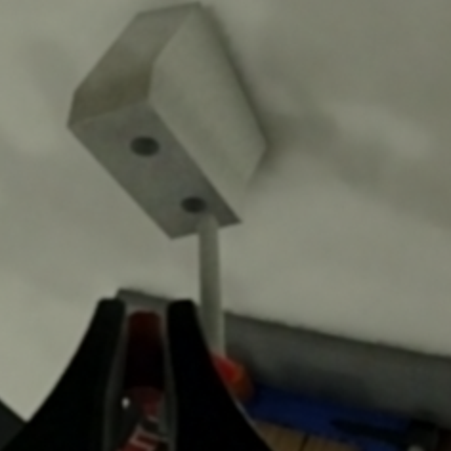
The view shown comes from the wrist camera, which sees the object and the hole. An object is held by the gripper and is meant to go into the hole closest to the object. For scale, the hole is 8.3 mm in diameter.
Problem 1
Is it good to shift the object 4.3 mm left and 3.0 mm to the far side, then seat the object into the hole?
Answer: No. Tilt the object's rear end 3.7° left and 7.4° to the far side, pivoting on its leading end. Then make that move, and slide it straight in.
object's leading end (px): (207, 215)
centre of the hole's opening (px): (193, 205)
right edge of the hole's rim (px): (207, 205)
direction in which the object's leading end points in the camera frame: [0.00, -0.70, 0.72]
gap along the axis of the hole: 5.6 mm
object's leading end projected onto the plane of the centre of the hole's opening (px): (208, 200)
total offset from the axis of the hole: 5.2 mm
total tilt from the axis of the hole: 8.2°
